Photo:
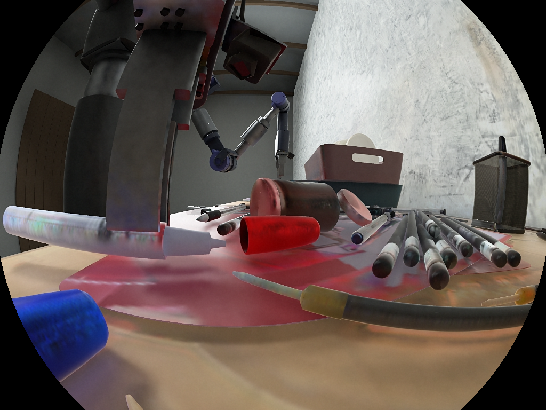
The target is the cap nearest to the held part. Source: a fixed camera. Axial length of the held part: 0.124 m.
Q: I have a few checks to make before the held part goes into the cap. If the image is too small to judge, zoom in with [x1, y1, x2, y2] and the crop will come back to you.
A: [130, 170, 270, 310]
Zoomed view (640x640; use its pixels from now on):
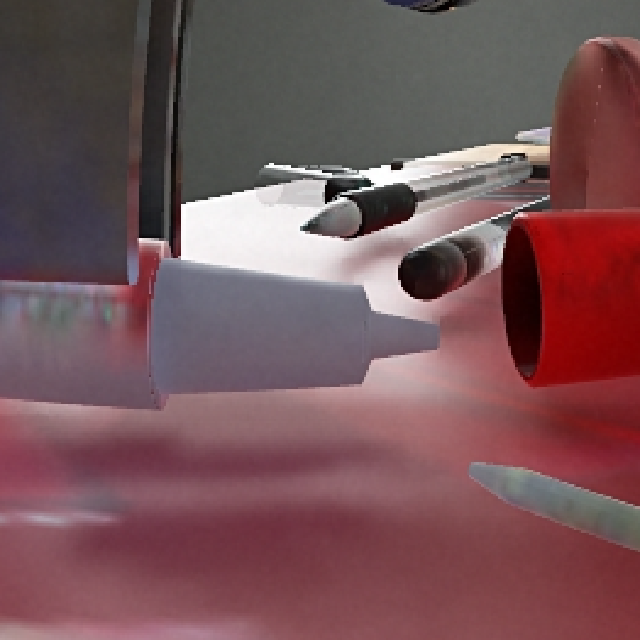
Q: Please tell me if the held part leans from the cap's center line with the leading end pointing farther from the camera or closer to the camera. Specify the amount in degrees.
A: 1 degree closer
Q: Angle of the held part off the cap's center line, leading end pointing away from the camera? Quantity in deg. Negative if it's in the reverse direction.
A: -1
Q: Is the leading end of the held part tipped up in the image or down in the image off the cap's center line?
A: down
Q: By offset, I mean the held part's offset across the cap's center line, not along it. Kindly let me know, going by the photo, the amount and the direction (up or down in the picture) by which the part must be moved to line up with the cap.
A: Up, 3 mm
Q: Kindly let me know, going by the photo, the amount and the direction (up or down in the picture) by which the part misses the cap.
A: Down, 3 mm
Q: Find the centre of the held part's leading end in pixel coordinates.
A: (437,336)
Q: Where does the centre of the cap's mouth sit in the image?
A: (520,300)
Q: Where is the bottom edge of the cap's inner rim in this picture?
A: (526,375)
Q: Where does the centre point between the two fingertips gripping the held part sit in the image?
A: (56,258)
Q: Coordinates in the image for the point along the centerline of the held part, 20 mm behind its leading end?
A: (212,328)
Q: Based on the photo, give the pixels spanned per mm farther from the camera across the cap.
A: 2.8
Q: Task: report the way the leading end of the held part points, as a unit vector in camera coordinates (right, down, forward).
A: [0.92, 0.07, 0.38]
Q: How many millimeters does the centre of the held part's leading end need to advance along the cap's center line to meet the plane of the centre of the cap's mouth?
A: 8 mm
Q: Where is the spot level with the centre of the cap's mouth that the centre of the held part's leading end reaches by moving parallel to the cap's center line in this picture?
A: (521,330)
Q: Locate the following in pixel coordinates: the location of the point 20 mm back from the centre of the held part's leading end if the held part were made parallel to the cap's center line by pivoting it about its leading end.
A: (212,347)
